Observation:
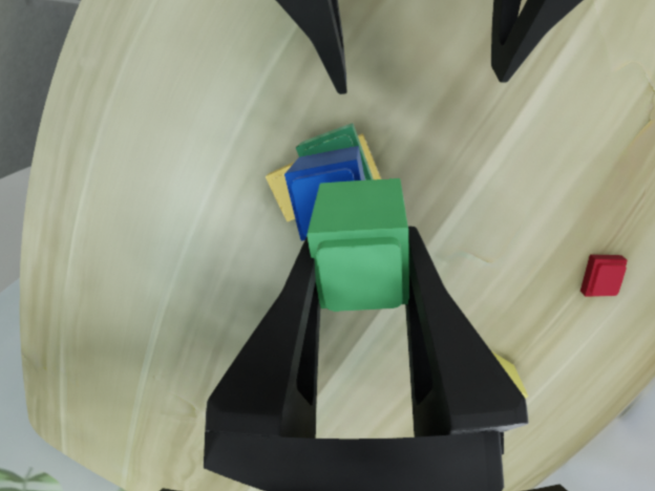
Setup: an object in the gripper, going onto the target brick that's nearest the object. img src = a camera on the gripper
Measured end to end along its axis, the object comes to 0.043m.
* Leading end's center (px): [362, 214]
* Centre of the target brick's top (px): [326, 205]
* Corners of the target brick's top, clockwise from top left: [288, 180], [351, 168], [363, 228], [303, 239]
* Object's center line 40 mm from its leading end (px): [361, 274]
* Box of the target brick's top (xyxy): [288, 168, 363, 239]
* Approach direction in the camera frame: [-0.06, -0.41, 0.91]
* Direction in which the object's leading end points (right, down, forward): [-0.04, -0.57, 0.82]
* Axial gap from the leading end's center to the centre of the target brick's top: 4.6 mm
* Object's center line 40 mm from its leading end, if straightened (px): [361, 255]
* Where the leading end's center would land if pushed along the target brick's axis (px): [362, 211]
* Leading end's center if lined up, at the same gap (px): [325, 208]

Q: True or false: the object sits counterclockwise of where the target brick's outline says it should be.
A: False.

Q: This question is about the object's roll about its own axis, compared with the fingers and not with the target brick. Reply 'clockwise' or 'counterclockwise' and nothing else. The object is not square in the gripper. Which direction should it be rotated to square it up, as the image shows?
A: clockwise

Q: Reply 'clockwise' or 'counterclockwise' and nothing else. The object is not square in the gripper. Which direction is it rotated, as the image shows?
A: counterclockwise

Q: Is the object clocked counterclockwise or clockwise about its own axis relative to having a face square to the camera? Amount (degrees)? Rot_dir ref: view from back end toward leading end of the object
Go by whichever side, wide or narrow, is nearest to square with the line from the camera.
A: Counterclockwise, 6°

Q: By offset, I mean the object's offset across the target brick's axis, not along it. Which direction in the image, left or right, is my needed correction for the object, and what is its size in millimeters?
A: Left, 15.5 mm

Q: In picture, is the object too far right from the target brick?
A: Yes

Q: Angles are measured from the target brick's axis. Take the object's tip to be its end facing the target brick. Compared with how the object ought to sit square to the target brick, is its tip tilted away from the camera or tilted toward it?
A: Toward it

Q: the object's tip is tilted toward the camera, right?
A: yes
